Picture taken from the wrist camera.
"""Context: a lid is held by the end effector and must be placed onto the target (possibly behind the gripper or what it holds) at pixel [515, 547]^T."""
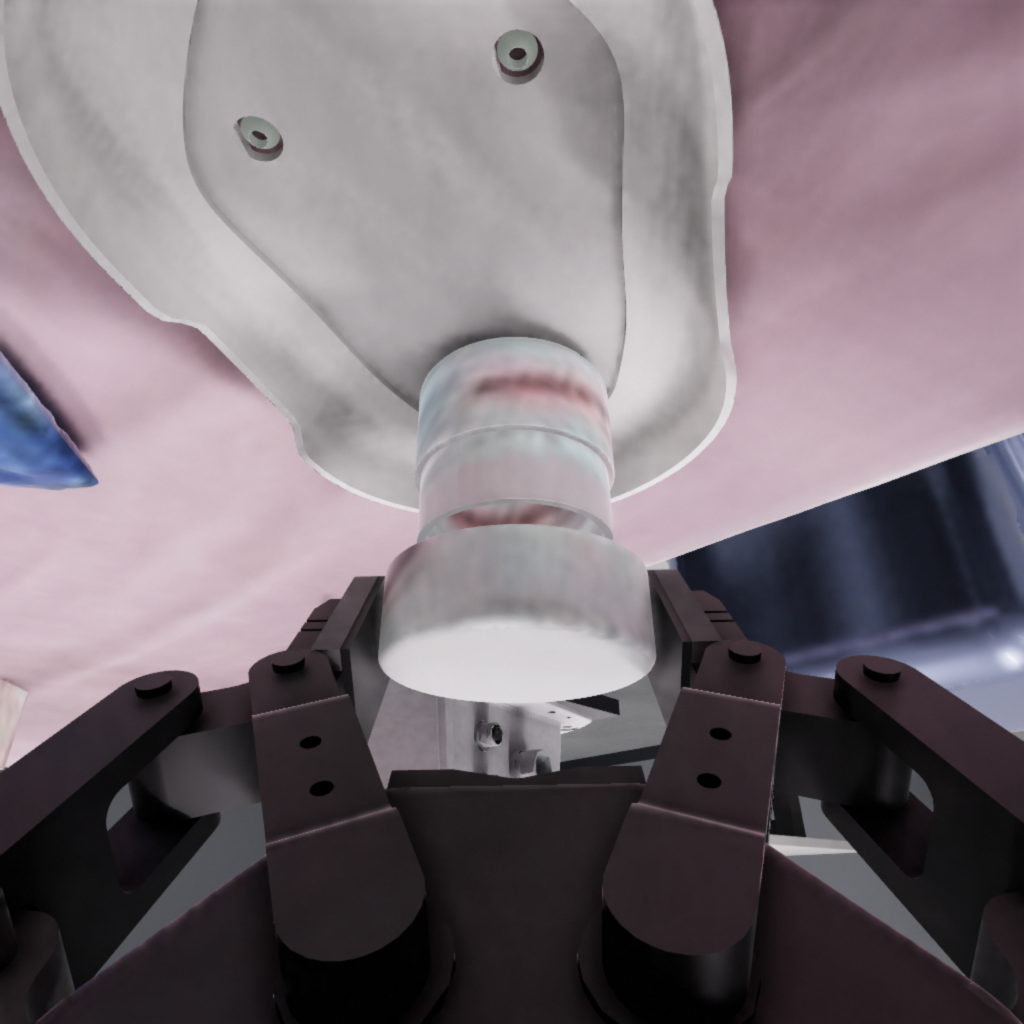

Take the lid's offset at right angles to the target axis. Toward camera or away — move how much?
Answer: 7.4 mm away from the camera.
